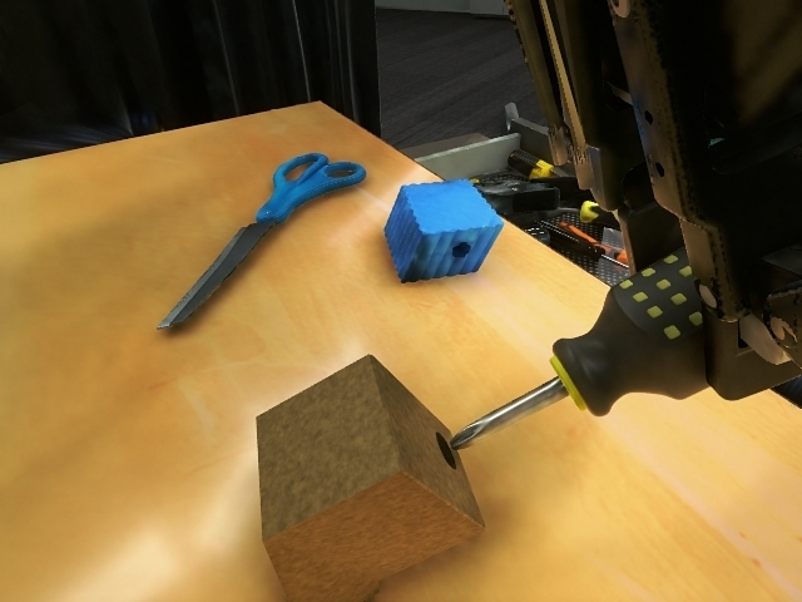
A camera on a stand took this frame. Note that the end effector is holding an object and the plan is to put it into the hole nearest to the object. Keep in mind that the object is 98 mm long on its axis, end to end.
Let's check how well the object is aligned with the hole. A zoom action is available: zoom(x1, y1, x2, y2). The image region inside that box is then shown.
zoom(400, 370, 570, 540)
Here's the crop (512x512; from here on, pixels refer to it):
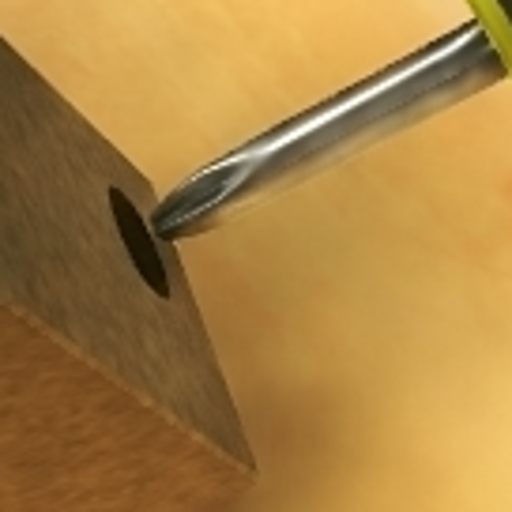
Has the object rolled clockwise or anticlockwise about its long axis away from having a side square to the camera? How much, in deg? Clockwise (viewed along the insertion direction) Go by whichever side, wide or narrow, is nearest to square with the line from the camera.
Hard to tell from this view: somewhere between 47 degrees clockwise and 18 degrees clockwise. I'd look again from closer, or from another side.
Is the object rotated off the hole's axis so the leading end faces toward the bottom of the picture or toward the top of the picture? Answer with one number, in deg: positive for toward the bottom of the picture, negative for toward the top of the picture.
1
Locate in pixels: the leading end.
(156, 228)
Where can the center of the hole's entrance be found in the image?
(139, 242)
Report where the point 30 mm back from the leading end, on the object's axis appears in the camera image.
(429, 83)
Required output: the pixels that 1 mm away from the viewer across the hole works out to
2.3
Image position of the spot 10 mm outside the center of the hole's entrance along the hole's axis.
(228, 197)
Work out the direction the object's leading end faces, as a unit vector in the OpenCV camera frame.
[-0.85, 0.51, 0.17]
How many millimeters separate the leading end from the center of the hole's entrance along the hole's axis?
2 mm
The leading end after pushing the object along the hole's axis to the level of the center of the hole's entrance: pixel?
(136, 238)
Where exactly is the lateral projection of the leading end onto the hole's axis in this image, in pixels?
(158, 232)
